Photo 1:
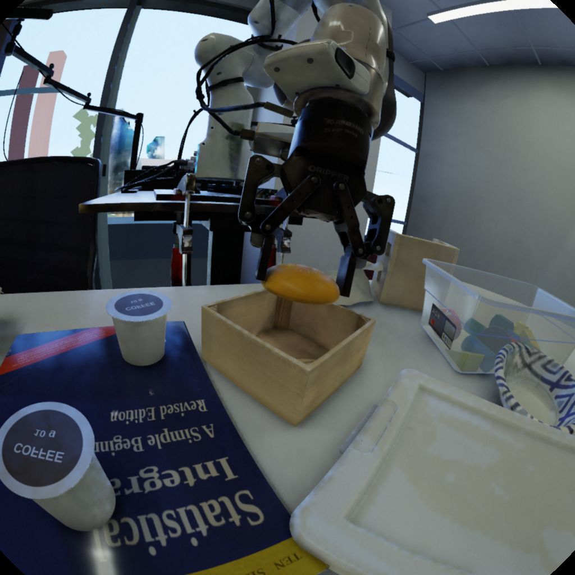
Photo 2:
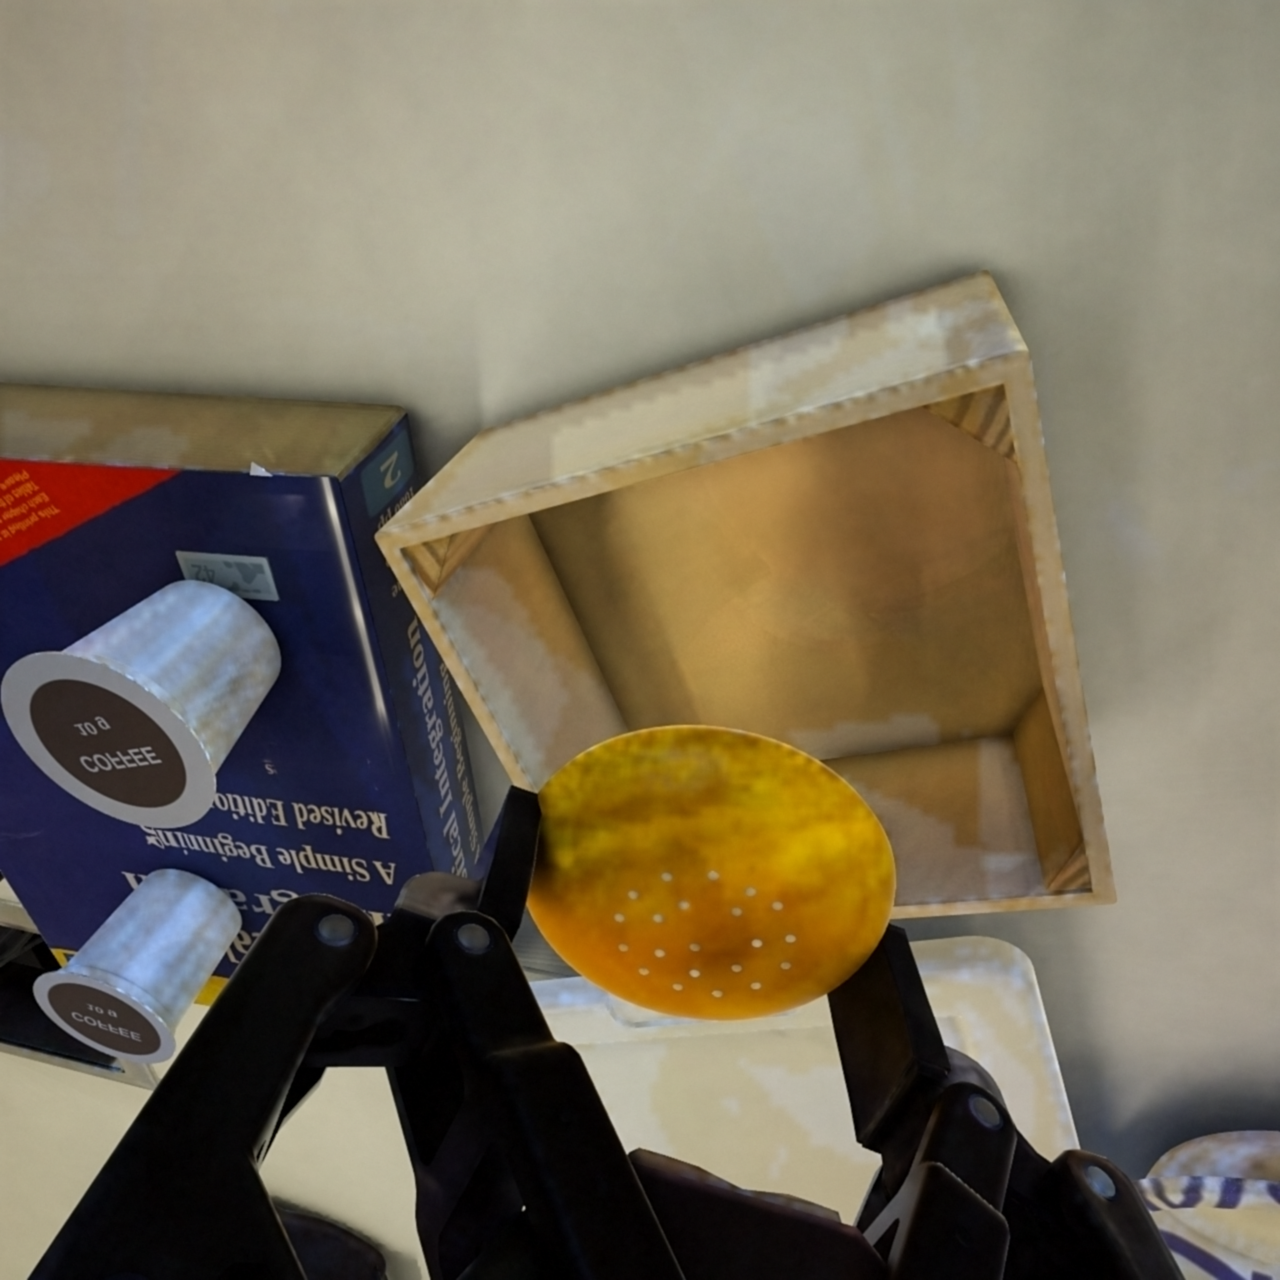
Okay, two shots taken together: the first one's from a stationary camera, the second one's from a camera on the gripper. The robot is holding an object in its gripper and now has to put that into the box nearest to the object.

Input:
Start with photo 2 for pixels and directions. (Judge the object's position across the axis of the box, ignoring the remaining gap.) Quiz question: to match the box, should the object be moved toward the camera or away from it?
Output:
Toward it

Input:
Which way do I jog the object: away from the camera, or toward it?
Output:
toward

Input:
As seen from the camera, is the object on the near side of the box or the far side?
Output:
far

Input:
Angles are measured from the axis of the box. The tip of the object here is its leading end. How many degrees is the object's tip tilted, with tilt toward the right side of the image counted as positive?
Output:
-4.7°

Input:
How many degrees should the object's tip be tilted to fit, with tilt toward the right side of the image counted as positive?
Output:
4.7°

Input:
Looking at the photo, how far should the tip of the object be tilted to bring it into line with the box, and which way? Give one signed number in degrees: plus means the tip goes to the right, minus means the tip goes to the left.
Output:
4.7°

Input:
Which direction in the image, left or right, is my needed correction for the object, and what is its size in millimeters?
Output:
Right, 5.3 mm

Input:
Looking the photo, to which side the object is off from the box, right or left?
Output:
Left
